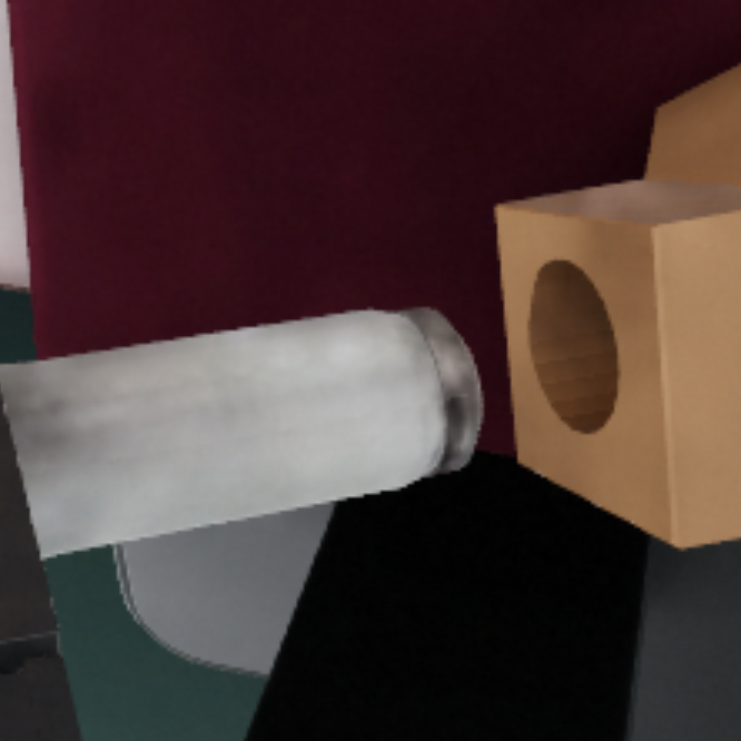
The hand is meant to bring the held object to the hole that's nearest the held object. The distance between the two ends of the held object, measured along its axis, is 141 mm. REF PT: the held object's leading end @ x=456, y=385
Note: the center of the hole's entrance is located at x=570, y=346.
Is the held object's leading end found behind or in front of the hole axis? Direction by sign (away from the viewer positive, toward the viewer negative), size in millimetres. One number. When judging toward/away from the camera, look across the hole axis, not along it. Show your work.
Leading end at x=456, y=385, hole at x=570, y=346
Gap along the axis ≈ 20.9 mm
Pushed straight in, it lands at x=599, y=360
Its miss has a component of 26.2 px toward the viewer
Scale that way ≈ 3.42 px/mm
Offset = 26.2 / 3.42 = 7.7 mm
So: -7.7
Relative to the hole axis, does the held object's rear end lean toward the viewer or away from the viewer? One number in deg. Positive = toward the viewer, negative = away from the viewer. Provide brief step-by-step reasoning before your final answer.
If it were straight, the held object would be seen about 68° from end-on
It's seen about 68° from end-on
Its rear end leans 68 - 68 = 0°
So: 0
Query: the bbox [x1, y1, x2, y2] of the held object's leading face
[425, 313, 490, 456]
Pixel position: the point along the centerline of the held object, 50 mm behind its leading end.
x=107, y=446
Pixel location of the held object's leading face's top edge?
x=441, y=314
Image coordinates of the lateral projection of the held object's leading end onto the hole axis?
x=432, y=370
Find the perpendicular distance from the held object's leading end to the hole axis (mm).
8.1 mm
